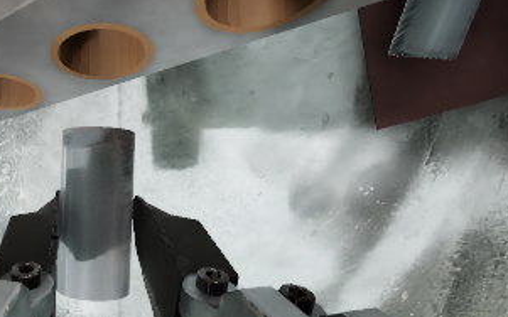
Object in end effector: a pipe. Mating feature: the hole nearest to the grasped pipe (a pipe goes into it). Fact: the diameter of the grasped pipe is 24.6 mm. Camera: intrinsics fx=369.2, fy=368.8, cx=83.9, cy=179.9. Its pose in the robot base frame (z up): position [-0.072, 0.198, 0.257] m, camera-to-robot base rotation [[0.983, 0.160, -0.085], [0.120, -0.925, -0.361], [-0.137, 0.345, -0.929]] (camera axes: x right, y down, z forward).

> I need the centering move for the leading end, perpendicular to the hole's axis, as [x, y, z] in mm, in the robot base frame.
[0.6, 7.4, 11.3]
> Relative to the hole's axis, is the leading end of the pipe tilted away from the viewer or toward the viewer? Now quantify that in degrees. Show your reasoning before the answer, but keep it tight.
If it were straight, the pipe would be seen about 70° from end-on
It's seen about 81° from end-on
Its rear end leans 81 - 70 = 11° away from the viewer, so its leading end points toward the viewer
=> 11° toward
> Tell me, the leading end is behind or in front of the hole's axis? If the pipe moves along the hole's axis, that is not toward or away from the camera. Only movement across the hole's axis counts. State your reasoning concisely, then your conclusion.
Leading end at (98, 132), hole at (101, 55)
Gap along the axis ≈ 20.9 mm
Pushed straight in, it lands at (99, 76)
Its miss has a component of 20.8 px away from the viewer
Scale that way ≈ 1.54 px/mm
Offset = 20.8 / 1.54 = 13.5 mm
=> Behind
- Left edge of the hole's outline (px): (57, 55)
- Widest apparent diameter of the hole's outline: 88 px
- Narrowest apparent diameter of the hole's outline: 48 px
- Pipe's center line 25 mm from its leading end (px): (96, 206)
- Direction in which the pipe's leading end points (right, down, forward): [0.04, -1.00, 0.02]
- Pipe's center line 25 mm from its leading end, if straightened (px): (97, 205)
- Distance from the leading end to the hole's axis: 13.6 mm
